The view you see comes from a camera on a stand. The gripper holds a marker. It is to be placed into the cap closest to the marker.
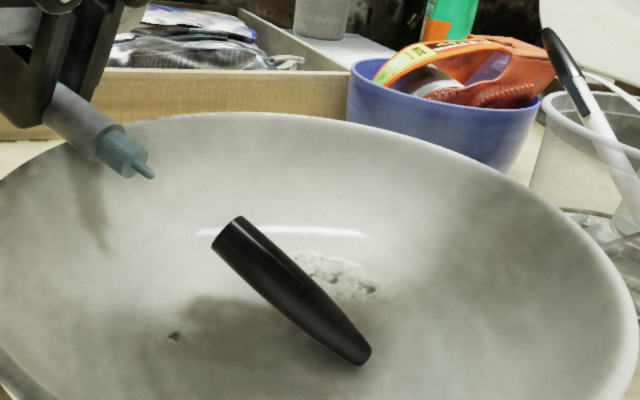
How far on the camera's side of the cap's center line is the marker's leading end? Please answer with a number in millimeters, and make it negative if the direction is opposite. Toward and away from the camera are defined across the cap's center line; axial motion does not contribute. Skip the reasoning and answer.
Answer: 5.4
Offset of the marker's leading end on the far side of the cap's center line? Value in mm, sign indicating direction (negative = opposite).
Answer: -5.4
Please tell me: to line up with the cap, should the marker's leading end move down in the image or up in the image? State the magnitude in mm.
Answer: up, 2.3 mm
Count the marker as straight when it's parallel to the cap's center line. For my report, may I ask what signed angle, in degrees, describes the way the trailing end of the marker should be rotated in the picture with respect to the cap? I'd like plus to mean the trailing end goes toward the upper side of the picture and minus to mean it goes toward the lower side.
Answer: +6°
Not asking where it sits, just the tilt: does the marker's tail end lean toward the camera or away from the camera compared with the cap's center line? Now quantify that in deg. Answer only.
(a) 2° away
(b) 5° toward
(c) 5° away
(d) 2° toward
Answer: c
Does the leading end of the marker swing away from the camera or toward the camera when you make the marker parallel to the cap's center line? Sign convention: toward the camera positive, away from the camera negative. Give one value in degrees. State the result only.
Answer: -5
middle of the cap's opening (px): (226, 231)
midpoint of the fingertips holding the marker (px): (31, 100)
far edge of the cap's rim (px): (228, 234)
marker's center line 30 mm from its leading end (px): (71, 117)
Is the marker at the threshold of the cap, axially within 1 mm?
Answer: no
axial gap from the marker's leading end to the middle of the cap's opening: 23.3 mm
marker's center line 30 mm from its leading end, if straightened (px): (74, 105)
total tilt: 8°
